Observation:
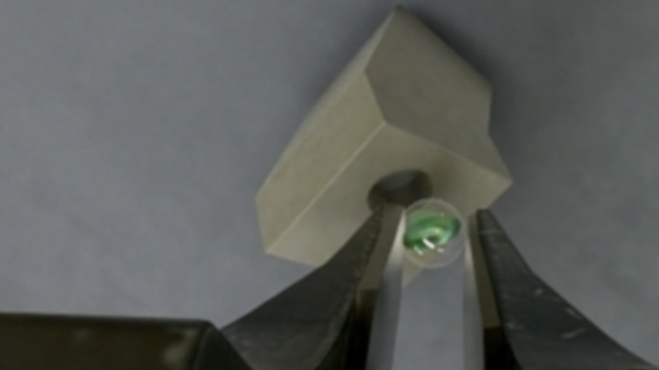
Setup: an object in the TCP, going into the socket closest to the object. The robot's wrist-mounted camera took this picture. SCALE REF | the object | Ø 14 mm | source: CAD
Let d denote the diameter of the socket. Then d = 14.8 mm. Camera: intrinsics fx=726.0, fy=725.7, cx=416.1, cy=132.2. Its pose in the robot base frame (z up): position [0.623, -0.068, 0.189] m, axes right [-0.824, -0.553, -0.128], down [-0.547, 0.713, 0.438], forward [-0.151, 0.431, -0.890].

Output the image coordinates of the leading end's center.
(421, 204)
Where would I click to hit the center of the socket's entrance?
(400, 194)
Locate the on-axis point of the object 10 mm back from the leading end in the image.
(435, 245)
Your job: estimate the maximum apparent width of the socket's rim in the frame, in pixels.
70
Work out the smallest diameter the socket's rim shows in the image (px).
45
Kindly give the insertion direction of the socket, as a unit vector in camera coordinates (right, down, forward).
[-0.29, -0.65, 0.70]
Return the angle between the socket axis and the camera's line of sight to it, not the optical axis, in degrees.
49
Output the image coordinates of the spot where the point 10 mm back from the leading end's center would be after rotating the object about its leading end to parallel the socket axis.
(436, 240)
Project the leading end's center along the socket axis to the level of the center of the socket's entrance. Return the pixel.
(415, 189)
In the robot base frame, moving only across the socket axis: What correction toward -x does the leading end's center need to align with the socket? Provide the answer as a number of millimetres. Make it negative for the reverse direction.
-2.2
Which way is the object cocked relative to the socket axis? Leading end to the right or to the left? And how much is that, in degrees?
3° right
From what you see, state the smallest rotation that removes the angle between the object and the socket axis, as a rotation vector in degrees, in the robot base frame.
[7, 5, 4]
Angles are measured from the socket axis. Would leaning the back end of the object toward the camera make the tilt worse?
No
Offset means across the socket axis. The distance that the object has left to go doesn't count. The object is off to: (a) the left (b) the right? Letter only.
b
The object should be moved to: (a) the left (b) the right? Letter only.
a
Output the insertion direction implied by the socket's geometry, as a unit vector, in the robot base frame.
[0.49, 0.00, -0.87]
